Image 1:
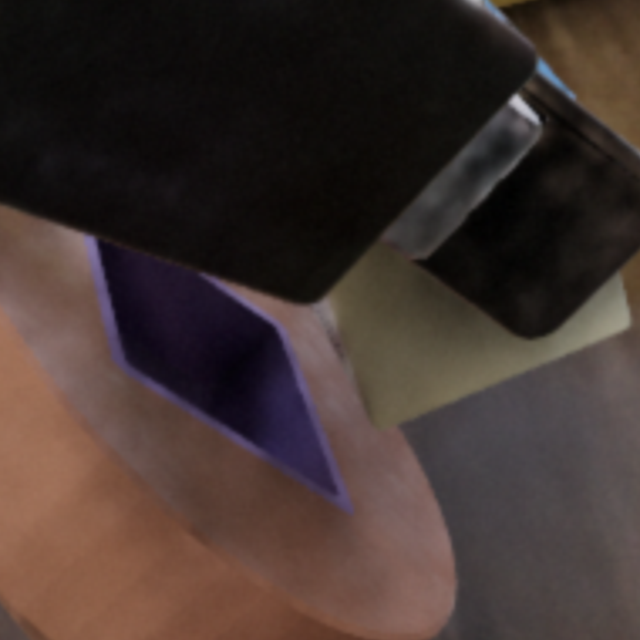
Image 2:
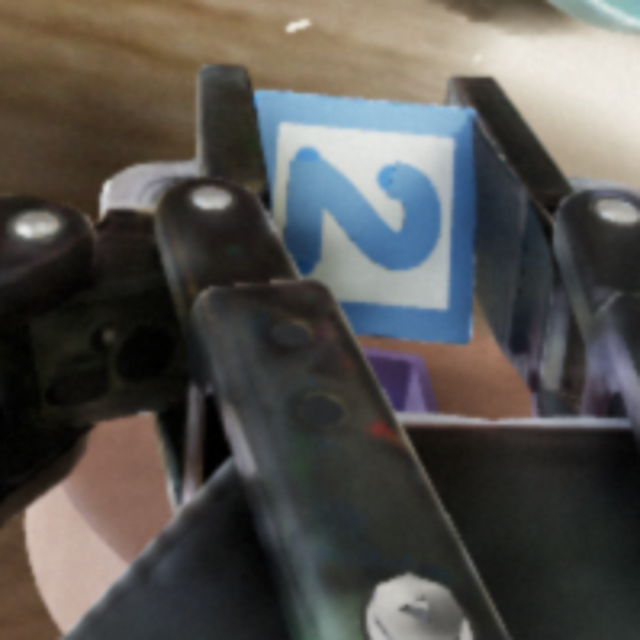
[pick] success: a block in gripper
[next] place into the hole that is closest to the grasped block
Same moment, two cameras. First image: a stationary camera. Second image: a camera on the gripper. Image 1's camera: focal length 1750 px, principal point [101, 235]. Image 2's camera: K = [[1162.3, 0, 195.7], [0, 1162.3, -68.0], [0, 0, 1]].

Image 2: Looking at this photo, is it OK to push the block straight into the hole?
No. Tilt the block's back end 8° right and 27° towards the camera, pivoting on its leading end. Then guide it straight in.
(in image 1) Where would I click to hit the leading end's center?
[299, 257]
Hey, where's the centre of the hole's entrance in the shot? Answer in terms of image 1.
[209, 343]
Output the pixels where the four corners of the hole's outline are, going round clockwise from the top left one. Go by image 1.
[82, 194], [277, 327], [342, 500], [125, 363]
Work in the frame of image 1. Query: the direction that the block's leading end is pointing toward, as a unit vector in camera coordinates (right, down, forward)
[-0.92, 0.38, 0.04]
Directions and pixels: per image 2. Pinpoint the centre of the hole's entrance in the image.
[321, 415]
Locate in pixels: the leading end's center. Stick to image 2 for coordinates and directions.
[336, 325]
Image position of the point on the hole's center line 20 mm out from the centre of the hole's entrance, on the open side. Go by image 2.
[346, 292]
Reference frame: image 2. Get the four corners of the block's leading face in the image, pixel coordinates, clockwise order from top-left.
[222, 306], [419, 324], [473, 348], [237, 326]
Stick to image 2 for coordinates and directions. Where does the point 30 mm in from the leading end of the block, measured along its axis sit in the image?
[348, 110]
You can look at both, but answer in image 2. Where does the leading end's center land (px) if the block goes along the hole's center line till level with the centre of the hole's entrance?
[318, 414]
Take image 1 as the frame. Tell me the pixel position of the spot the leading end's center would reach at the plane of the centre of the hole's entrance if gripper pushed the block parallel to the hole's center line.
[209, 342]
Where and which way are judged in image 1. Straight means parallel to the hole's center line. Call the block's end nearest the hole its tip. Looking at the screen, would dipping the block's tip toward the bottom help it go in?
Yes
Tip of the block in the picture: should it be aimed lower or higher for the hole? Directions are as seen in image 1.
lower
